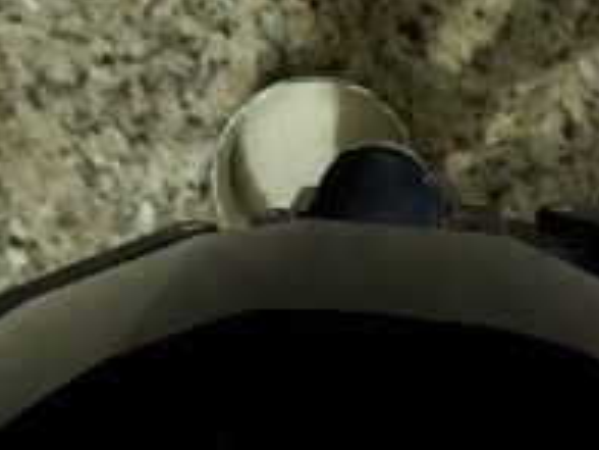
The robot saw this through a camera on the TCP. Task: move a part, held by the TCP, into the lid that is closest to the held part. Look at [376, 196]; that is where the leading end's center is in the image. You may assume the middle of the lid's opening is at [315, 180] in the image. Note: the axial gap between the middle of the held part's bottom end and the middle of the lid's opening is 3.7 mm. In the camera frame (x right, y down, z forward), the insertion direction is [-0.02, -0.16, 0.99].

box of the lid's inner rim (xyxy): [216, 81, 413, 273]
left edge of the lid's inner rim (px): [215, 175]
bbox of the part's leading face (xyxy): [320, 139, 434, 251]
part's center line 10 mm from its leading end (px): [376, 204]
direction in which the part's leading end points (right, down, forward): [0.05, -0.14, 0.99]
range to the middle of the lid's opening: 16.8 cm
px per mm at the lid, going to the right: 2.8
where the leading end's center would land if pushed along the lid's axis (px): [376, 193]
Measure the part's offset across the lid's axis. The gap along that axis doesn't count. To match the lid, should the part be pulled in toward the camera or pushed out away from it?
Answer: Pulled in
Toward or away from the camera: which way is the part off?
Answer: Away from the camera
